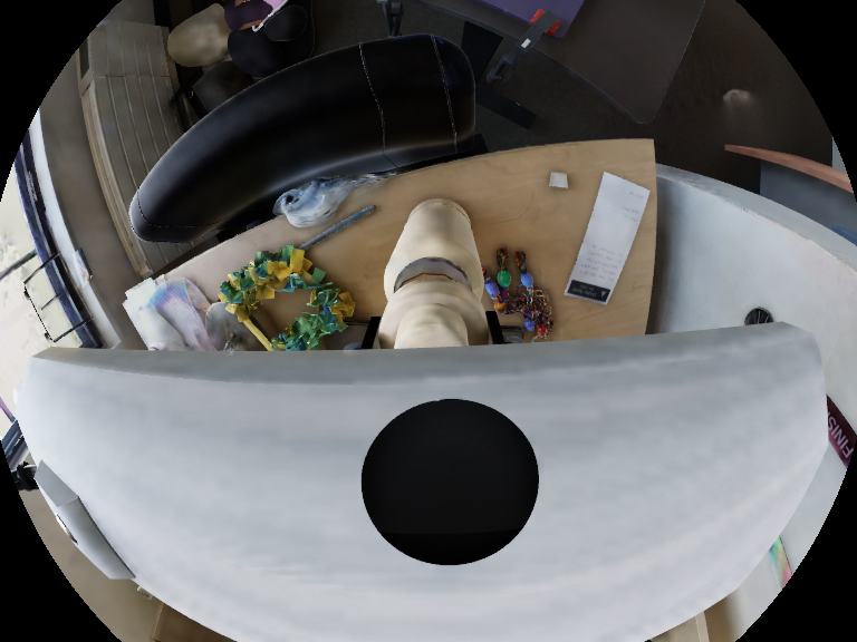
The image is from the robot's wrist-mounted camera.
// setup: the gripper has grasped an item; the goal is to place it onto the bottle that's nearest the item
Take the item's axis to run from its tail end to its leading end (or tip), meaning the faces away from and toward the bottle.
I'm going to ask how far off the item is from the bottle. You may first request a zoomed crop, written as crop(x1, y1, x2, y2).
crop(340, 200, 540, 400)
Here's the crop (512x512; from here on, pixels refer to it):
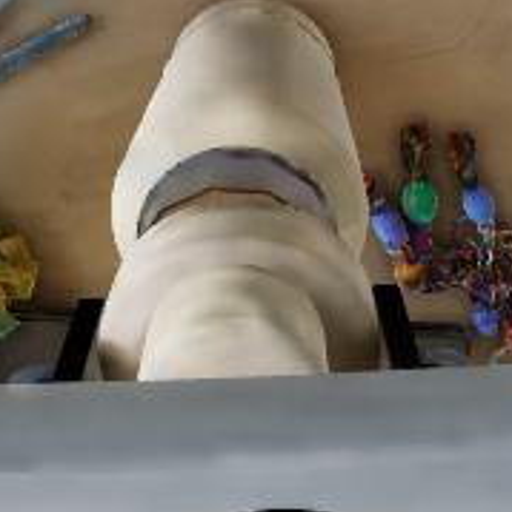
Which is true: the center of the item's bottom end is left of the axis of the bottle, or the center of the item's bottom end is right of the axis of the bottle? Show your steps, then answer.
Leading end at (241, 316), bottle at (233, 281)
Gap along the axis ≈ 30.0 mm
Pushed straight on, it lands at (245, 261)
Its miss has a component of 10.1 px right
Scale that way ≈ 3.32 px/mm
Offset = 10.1 / 3.32 = 3.0 mm
Final answer: right
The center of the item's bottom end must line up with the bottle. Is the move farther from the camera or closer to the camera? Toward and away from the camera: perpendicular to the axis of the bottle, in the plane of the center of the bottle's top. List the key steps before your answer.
Leading end at (241, 316), bottle at (233, 281)
Gap along the axis ≈ 30.0 mm
Pushed straight on, it lands at (245, 261)
Its miss has a component of 20.3 px closer to the camera
Scale that way ≈ 2.85 px/mm
Offset = 20.3 / 2.85 = 7.1 mm
Final answer: farther
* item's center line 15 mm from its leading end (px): (240, 349)
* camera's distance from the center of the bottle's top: 23.9 cm
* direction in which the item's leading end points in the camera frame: [0.04, -0.54, 0.84]
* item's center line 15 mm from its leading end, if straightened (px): (239, 349)
